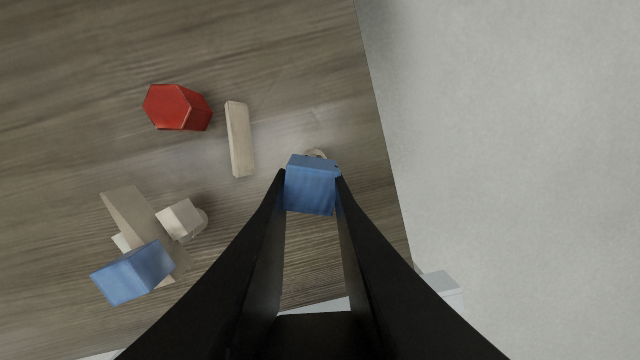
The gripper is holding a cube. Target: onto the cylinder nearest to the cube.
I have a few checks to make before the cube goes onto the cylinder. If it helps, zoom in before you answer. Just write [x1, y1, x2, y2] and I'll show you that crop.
[250, 130, 350, 230]
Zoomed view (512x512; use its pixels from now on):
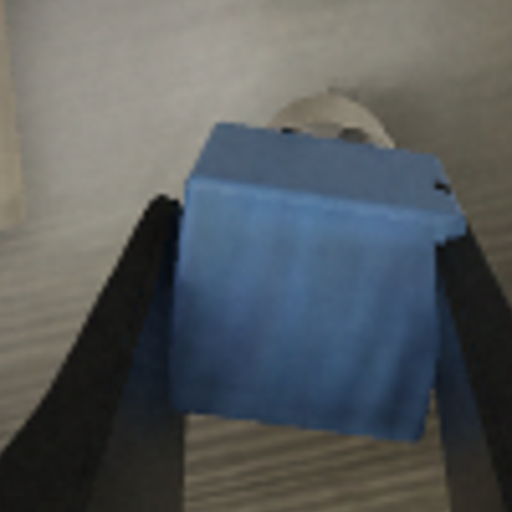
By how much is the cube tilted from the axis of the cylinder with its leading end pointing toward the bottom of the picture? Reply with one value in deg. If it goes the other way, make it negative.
-7.4
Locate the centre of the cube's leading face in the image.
(313, 236)
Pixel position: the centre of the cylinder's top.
(319, 230)
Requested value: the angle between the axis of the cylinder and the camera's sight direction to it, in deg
9.5
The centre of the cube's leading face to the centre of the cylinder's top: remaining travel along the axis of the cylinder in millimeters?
Unclear from nearly end-on: about 0 to 9 mm. A side view would help.
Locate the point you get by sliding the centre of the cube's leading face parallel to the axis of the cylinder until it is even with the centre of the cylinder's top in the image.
(313, 231)
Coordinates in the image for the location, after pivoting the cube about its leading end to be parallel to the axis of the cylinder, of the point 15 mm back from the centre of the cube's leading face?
(311, 257)
